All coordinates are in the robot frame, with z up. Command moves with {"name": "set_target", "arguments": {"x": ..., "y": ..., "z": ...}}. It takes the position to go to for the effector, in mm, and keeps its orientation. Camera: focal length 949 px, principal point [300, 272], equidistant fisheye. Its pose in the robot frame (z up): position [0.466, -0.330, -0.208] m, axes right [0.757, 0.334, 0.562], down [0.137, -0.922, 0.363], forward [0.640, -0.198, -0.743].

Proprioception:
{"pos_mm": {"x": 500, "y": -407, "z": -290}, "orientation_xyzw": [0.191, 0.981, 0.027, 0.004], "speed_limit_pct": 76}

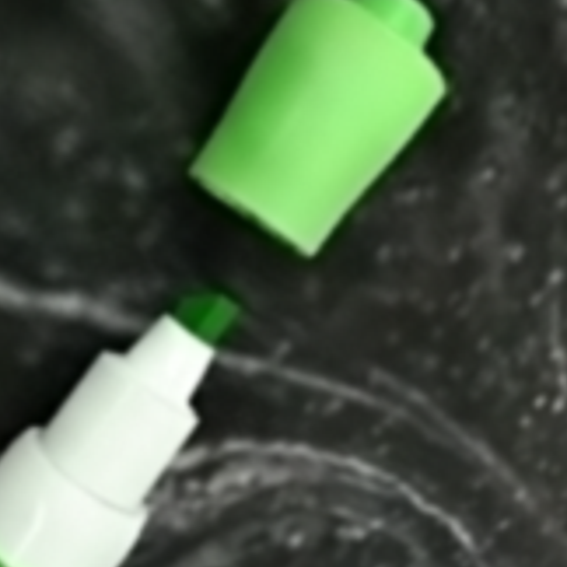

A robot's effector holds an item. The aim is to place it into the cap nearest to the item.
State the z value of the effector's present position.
-290
